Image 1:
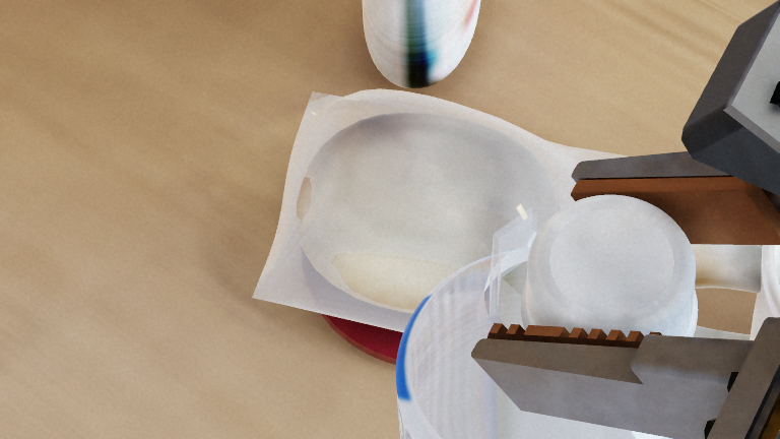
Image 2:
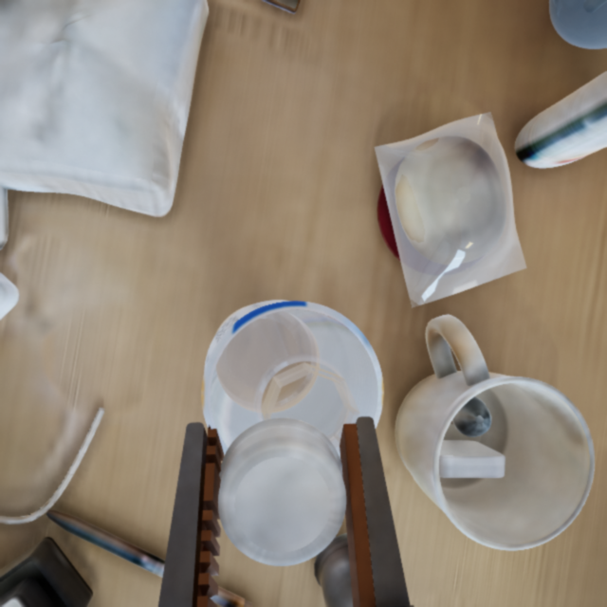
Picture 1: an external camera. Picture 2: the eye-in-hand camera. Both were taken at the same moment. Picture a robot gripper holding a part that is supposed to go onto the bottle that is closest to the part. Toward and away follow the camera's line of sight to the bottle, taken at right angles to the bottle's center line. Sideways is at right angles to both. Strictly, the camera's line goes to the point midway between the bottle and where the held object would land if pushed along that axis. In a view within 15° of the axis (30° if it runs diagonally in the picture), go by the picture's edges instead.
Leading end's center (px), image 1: (608, 311)
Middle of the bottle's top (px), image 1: (555, 258)
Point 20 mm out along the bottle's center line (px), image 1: (559, 190)
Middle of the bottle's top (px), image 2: (312, 415)
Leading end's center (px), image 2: (281, 479)
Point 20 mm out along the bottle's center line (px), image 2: (326, 433)
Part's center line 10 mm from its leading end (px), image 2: (282, 493)
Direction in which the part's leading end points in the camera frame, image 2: [-0.06, 0.00, 1.00]
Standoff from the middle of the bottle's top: 4 mm
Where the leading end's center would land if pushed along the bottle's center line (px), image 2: (279, 473)
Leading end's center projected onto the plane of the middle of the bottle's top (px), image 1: (607, 324)
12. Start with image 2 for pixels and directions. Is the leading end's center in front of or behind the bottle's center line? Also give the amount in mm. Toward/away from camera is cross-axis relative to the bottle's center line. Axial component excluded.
9 mm behind
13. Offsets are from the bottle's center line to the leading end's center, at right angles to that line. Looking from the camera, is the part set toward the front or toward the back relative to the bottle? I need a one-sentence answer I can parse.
It is set toward the back.
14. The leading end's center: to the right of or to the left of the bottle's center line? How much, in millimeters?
14 mm left
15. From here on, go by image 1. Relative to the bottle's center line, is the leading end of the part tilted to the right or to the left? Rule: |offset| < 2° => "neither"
neither
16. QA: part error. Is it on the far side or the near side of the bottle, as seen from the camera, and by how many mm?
Near side, 13 mm
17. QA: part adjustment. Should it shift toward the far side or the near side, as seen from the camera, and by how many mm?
Far side, 13 mm
